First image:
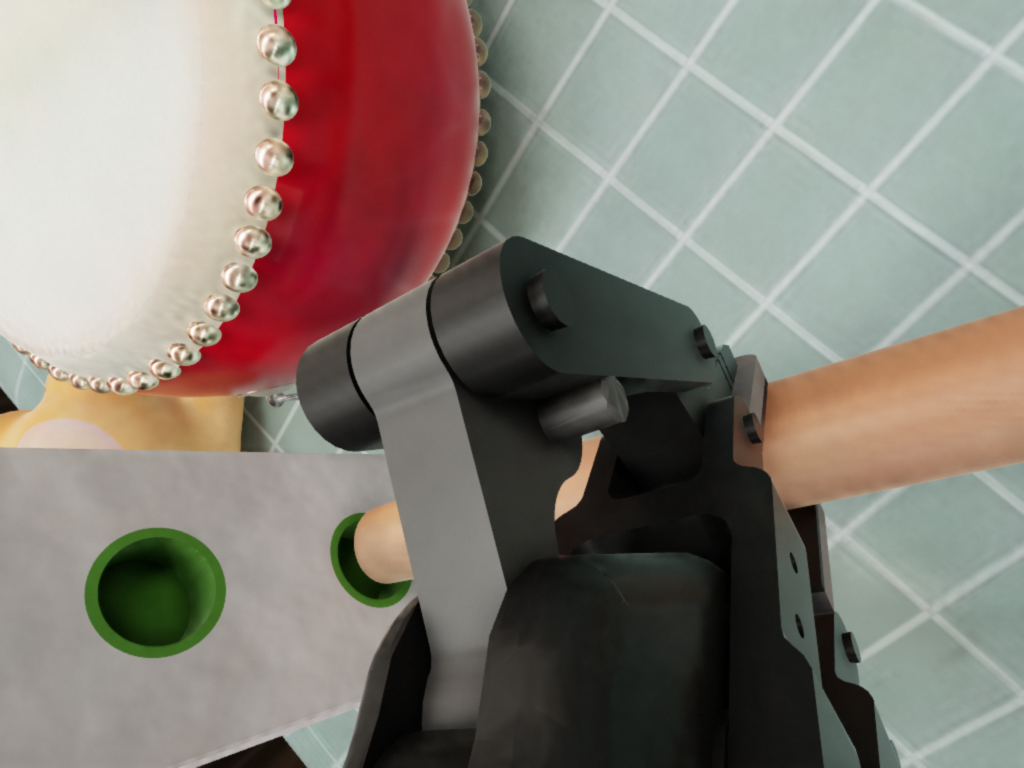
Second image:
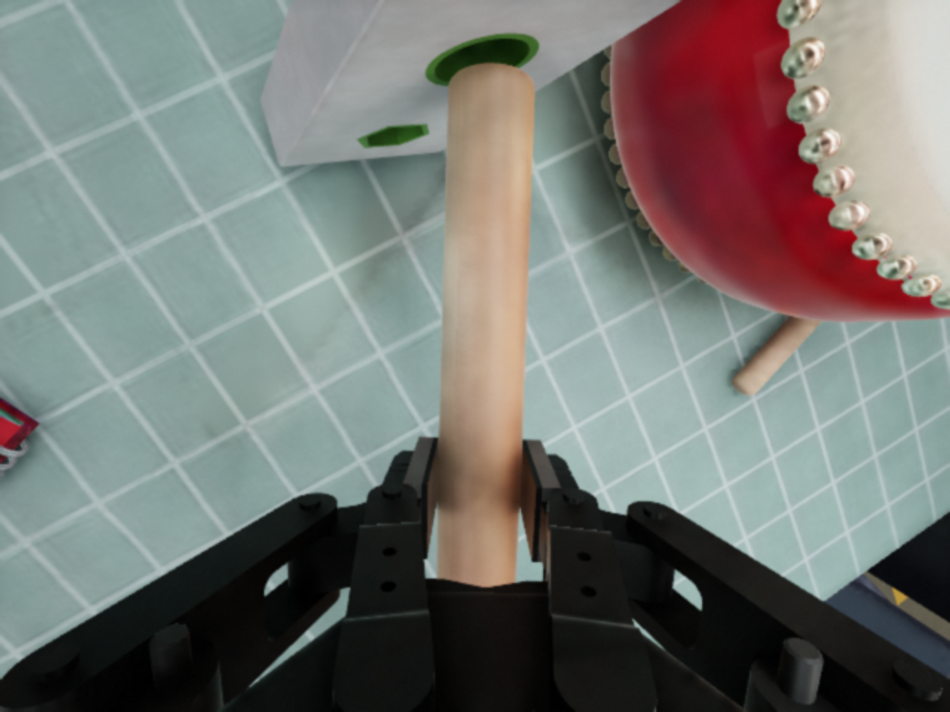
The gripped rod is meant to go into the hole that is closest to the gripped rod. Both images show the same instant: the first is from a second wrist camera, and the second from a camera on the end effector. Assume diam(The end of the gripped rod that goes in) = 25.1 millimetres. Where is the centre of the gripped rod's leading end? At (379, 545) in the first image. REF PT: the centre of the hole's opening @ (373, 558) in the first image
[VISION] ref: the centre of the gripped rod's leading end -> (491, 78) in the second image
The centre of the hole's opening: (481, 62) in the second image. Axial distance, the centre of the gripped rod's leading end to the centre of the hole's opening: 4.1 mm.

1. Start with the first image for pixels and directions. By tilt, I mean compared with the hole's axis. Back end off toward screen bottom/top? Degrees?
Toward screen bottom, 14°
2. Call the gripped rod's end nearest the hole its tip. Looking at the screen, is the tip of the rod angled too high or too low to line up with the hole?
Too high
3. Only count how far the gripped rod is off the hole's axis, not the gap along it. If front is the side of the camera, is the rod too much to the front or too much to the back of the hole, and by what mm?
Too much to the back, 1 mm.
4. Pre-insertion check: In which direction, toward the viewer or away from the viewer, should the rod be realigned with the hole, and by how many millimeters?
Toward the viewer, 1 mm
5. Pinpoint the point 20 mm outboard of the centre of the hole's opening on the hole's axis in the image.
(411, 533)
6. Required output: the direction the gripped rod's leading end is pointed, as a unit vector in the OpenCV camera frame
[-0.80, 0.31, 0.51]
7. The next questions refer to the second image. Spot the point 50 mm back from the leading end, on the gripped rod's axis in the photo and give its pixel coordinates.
(486, 256)
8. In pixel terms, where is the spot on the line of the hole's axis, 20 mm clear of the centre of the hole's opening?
(495, 138)
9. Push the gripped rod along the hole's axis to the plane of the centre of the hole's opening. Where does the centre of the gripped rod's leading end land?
(489, 63)
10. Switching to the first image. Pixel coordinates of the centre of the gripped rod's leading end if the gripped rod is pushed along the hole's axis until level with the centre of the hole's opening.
(371, 550)
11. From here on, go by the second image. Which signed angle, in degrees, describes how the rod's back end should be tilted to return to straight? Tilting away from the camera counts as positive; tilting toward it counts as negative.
+5°
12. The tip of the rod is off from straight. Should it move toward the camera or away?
toward
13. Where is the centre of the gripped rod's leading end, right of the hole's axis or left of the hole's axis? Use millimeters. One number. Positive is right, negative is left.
2
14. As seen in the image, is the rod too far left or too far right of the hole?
Too far right
